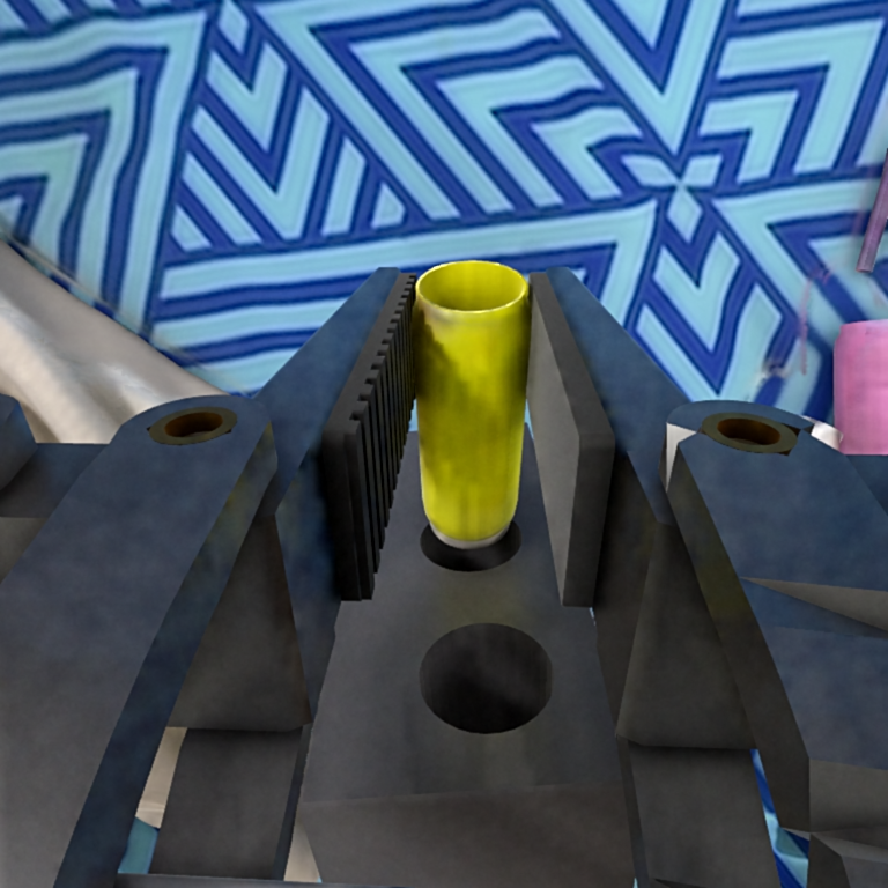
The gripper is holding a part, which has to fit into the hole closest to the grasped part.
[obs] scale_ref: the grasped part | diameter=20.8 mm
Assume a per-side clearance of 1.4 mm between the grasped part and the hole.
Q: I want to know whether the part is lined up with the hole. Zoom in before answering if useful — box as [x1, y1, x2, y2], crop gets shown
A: [210, 220, 670, 680]
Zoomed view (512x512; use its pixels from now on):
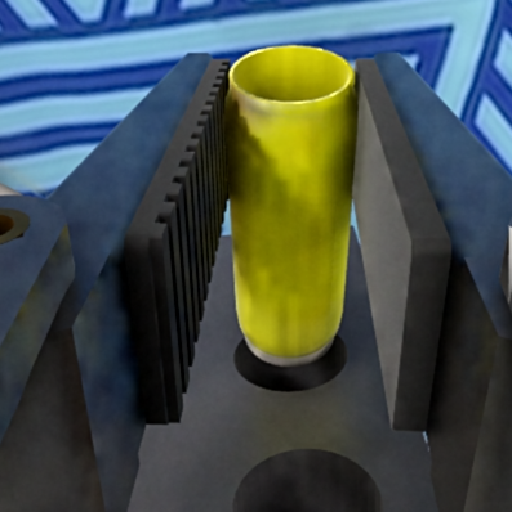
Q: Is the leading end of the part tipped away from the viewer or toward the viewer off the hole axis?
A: away
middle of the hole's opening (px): [290, 353]
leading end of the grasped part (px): [289, 330]
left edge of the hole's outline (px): [233, 357]
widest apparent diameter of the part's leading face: 90 px
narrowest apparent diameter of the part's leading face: 68 px
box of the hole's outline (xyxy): [233, 321, 347, 391]
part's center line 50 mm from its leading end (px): [291, 116]
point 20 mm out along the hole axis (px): [285, 271]
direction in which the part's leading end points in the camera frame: [0.02, 0.74, 0.67]
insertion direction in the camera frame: [0.07, 0.88, 0.48]
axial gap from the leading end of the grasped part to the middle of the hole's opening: 5.6 mm
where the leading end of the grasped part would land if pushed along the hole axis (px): [290, 353]
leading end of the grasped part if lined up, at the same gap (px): [289, 331]
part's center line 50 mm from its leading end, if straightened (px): [273, 88]
